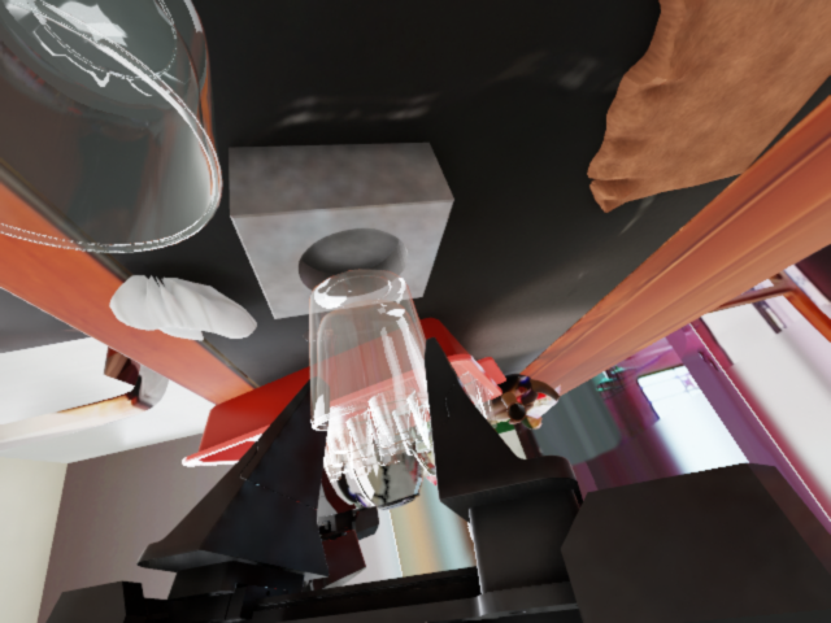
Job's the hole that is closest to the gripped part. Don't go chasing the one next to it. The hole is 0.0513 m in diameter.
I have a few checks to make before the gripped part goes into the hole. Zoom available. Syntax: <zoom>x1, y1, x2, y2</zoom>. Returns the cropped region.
<zoom>220, 170, 480, 430</zoom>
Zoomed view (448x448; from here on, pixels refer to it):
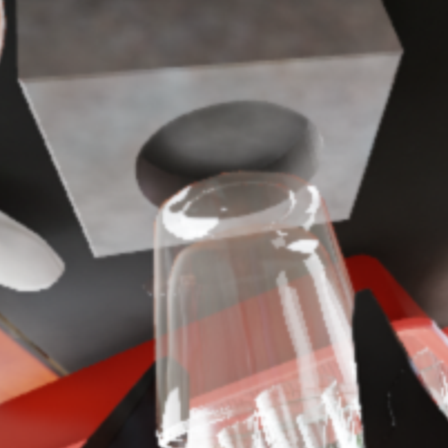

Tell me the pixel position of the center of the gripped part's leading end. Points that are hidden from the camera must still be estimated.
(238, 209)

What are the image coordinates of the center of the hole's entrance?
(232, 167)

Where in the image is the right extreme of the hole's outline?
(324, 149)

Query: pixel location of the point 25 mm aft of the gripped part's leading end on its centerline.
(253, 293)

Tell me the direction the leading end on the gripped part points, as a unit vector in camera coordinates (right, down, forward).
[-0.23, -0.90, 0.37]

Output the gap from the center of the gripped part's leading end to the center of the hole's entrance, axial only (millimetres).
8.0

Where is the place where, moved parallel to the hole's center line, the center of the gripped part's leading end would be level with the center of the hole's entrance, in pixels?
(233, 185)

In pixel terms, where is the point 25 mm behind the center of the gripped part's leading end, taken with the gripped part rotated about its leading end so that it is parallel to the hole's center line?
(255, 289)

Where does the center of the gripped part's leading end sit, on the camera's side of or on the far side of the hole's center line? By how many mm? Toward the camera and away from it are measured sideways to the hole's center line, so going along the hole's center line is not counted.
8.5 mm to the far side

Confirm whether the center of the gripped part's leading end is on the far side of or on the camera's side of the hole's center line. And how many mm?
8.5 mm to the far side

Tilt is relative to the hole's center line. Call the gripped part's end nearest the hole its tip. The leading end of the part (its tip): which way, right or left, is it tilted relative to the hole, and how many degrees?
Right, 2°

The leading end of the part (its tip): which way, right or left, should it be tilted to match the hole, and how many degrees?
Left, 2°

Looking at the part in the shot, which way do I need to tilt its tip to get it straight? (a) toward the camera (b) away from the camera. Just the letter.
b

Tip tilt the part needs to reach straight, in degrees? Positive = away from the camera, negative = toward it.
+5°
